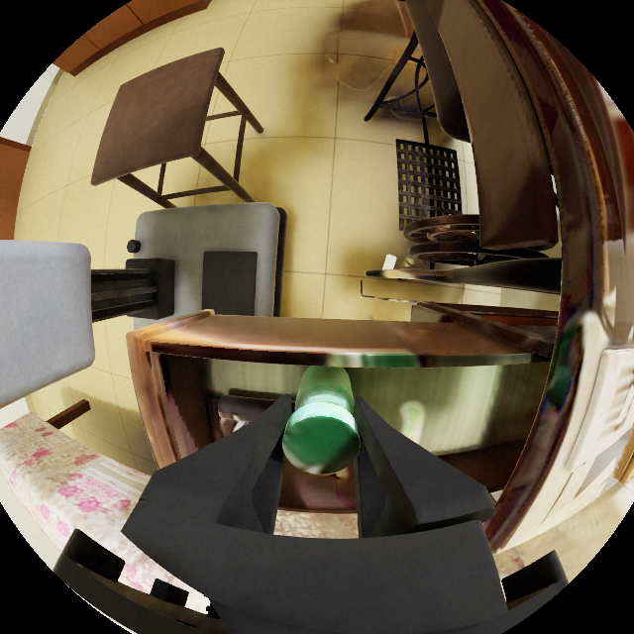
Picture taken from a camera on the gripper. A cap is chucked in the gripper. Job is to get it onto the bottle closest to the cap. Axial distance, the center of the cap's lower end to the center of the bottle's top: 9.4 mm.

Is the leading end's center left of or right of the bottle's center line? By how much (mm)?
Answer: 1.0 mm left

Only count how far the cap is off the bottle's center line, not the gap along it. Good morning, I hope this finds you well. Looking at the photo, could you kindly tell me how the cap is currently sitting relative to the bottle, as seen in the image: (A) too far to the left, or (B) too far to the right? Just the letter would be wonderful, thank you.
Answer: A

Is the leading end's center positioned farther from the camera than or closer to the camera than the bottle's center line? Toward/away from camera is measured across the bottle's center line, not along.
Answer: closer

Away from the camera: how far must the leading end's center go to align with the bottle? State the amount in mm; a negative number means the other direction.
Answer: 2.1

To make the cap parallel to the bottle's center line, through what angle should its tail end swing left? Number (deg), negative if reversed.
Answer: 1

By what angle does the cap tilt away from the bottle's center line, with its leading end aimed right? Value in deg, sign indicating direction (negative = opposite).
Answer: -1
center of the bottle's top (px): (324, 424)
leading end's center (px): (321, 432)
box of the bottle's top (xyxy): [296, 400, 351, 445]
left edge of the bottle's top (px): (296, 422)
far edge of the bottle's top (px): (323, 445)
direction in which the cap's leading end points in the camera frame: [0.03, -0.15, 0.99]
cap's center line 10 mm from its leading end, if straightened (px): (320, 446)
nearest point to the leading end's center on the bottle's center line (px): (323, 436)
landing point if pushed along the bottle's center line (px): (322, 420)
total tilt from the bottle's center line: 1°
